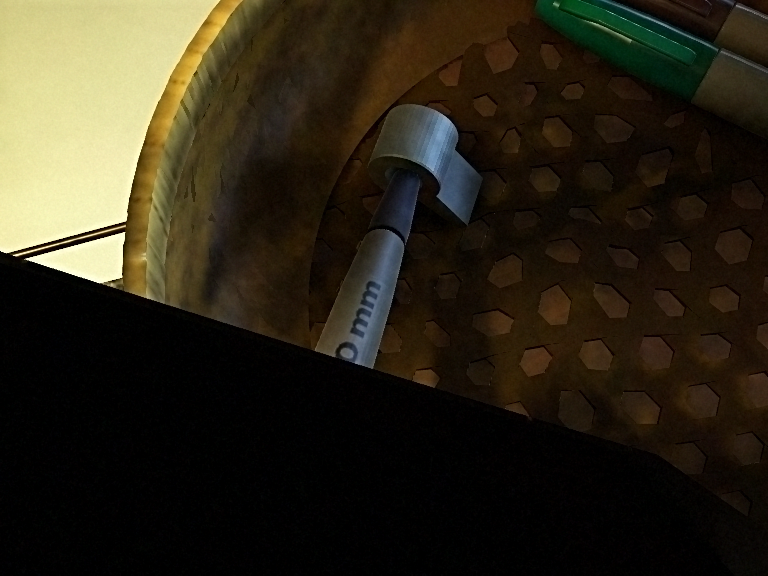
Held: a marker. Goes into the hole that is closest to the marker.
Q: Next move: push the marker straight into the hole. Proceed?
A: No. Swing the marker's rear end 20.6 degrees away from the viewer, pivoting on its leading end. Shift the marker 0.7 mm to the left and 2.4 mm away from the viewer. Then push it straight in.
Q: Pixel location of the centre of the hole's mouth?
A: (403, 179)
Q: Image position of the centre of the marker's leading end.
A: (406, 179)
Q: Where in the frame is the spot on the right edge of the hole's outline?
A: (422, 186)
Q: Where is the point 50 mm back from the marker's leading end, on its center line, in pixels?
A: (358, 319)
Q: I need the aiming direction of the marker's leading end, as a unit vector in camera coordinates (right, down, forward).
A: [0.22, -0.68, 0.70]
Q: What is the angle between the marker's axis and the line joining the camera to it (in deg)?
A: 38.7 degrees
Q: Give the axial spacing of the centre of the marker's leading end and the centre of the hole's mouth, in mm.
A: 1.1 mm
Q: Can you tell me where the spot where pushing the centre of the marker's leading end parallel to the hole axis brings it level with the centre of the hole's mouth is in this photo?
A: (407, 175)
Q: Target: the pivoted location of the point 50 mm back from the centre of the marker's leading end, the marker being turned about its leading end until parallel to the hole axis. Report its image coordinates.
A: (341, 356)
